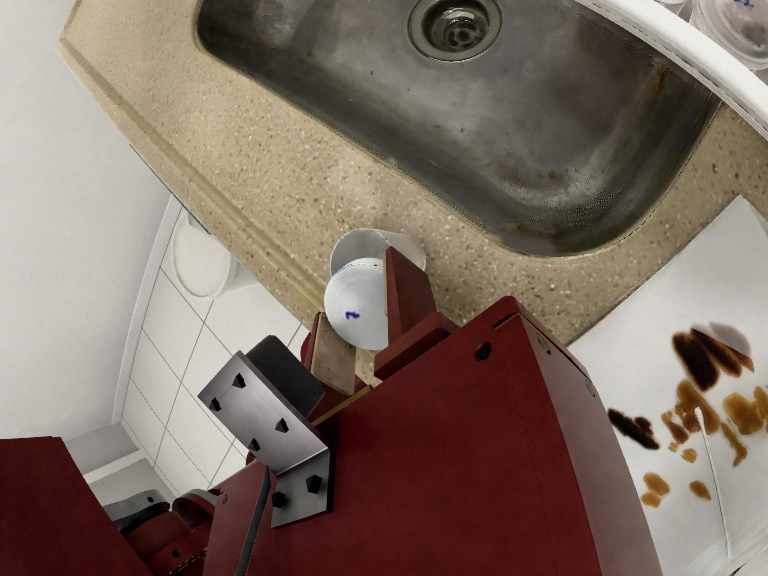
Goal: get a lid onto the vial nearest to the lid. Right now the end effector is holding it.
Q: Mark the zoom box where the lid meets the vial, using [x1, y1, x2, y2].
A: [250, 150, 480, 380]
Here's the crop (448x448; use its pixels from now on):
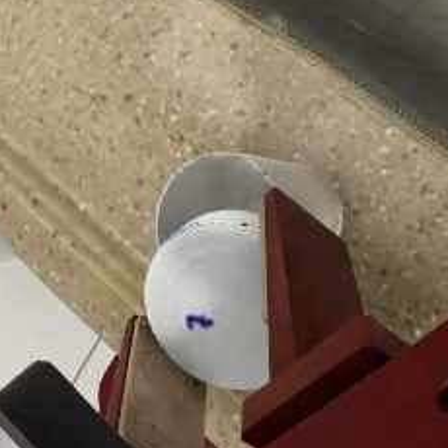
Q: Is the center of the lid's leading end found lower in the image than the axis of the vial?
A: Yes
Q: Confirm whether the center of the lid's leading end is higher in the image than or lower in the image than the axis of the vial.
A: Lower
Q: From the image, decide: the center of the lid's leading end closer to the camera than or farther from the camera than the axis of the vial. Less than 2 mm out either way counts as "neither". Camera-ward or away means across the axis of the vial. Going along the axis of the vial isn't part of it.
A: Closer
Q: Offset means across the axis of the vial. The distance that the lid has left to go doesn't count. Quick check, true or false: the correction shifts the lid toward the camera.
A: False
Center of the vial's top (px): (218, 229)
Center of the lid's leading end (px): (239, 294)
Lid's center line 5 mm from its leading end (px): (233, 302)
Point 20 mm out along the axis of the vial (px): (178, 234)
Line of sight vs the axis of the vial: 28°
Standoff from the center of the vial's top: 8 mm
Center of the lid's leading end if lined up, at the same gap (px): (204, 231)
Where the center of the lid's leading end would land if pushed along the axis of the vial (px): (252, 290)
